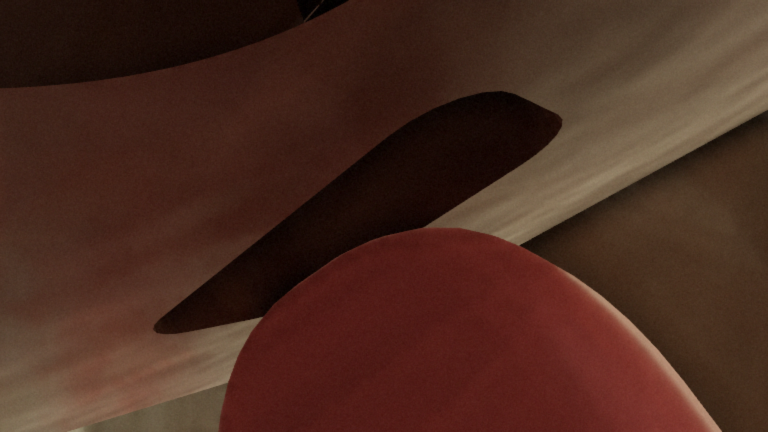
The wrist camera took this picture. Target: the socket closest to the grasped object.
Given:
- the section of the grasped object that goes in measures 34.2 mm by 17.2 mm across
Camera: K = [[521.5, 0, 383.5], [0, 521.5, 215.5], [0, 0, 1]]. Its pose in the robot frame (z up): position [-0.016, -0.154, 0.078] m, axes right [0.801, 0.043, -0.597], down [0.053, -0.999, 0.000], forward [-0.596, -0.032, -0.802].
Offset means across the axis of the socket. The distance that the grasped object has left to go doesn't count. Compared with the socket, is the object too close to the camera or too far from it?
Too far
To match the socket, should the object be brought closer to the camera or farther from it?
Closer
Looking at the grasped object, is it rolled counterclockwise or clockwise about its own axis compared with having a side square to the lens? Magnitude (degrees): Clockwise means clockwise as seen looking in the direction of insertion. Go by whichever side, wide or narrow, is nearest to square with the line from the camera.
counterclockwise, 28°
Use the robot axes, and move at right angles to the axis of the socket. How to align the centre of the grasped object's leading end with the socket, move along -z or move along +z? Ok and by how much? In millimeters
+z, 4.8 mm
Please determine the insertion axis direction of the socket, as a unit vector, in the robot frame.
[-0.53, 0.85, 0.00]
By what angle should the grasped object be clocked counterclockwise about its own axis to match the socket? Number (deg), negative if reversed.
10
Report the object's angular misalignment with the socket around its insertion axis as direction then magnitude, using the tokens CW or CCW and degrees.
CW 10
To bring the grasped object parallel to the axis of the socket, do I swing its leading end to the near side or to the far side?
near side
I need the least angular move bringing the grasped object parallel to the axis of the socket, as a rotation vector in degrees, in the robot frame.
[7, 4, -6]
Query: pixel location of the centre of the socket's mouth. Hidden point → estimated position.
(345, 239)
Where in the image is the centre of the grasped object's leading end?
(360, 278)
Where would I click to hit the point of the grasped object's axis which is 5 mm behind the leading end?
(382, 330)
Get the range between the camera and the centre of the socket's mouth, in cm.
4.0 cm
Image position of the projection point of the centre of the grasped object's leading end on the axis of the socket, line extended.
(354, 263)
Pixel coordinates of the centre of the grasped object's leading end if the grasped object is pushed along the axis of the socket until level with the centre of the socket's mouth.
(352, 257)
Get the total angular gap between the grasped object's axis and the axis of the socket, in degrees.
10°
